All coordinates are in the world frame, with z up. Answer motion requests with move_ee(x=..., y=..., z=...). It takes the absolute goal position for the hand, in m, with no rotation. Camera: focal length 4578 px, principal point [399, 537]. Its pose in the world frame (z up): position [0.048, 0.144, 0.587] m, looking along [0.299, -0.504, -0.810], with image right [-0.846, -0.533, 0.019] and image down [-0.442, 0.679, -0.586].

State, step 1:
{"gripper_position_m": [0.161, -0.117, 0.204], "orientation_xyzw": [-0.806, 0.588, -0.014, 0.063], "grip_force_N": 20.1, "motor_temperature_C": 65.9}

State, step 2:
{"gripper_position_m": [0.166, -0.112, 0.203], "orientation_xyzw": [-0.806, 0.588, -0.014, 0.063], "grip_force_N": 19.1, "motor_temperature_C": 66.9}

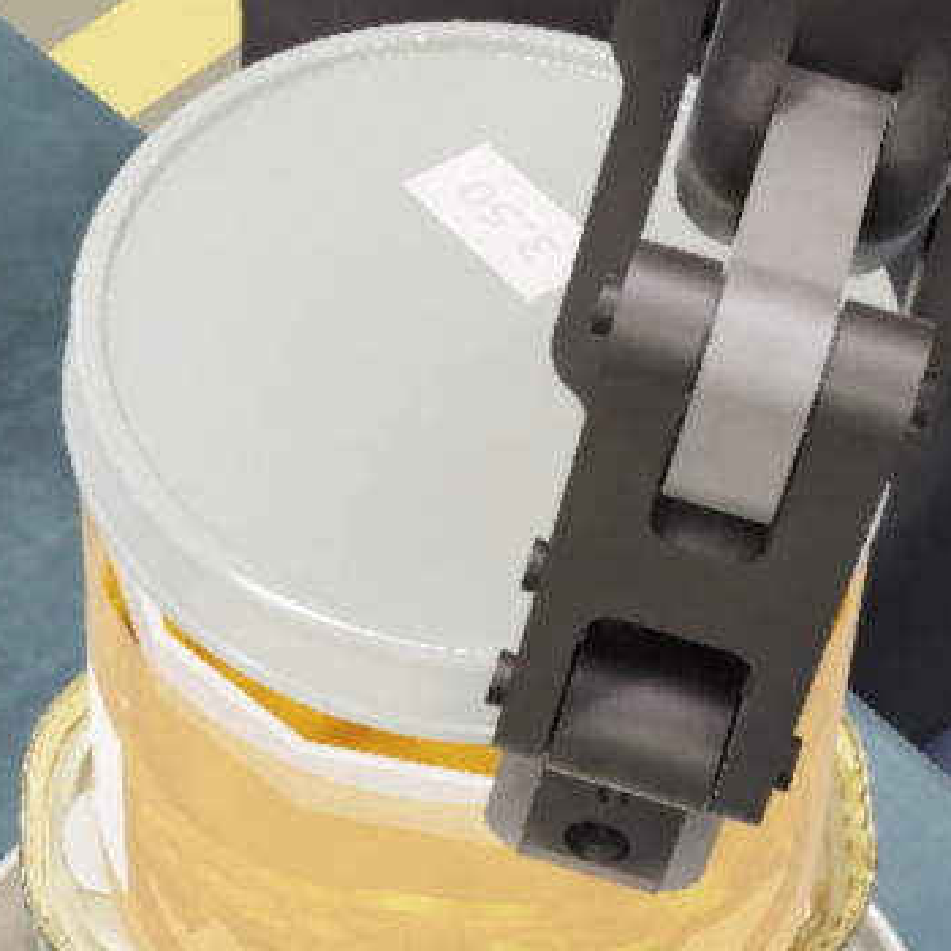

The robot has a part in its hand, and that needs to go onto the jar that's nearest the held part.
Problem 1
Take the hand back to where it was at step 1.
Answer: move_ee(x=0.161, y=-0.117, z=0.204)
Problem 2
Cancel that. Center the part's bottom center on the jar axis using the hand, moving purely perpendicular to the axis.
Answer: move_ee(x=0.166, y=-0.112, z=0.203)
